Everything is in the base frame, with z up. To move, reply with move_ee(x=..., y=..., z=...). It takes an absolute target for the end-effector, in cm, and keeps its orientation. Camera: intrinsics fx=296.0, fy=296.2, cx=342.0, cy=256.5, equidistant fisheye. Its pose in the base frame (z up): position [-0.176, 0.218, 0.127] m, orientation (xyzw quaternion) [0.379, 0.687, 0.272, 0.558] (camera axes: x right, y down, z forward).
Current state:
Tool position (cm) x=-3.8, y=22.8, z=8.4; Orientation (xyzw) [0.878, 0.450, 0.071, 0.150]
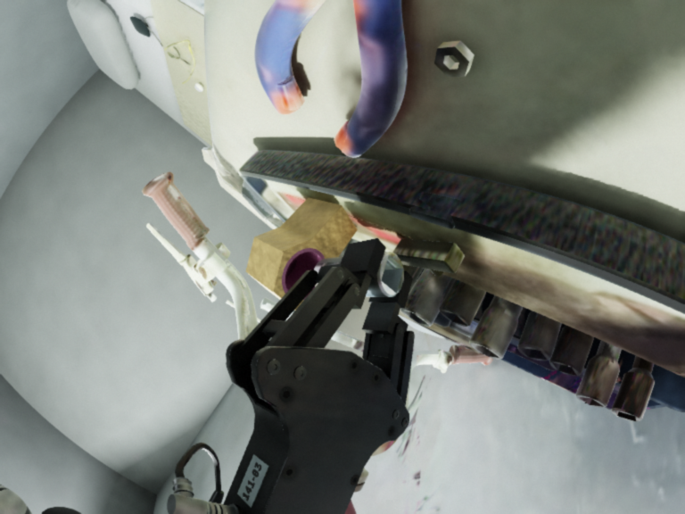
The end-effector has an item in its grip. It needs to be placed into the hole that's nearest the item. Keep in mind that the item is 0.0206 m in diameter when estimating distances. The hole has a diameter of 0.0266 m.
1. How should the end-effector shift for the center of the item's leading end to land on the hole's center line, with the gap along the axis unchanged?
move_ee(x=-4.3, y=22.3, z=9.0)
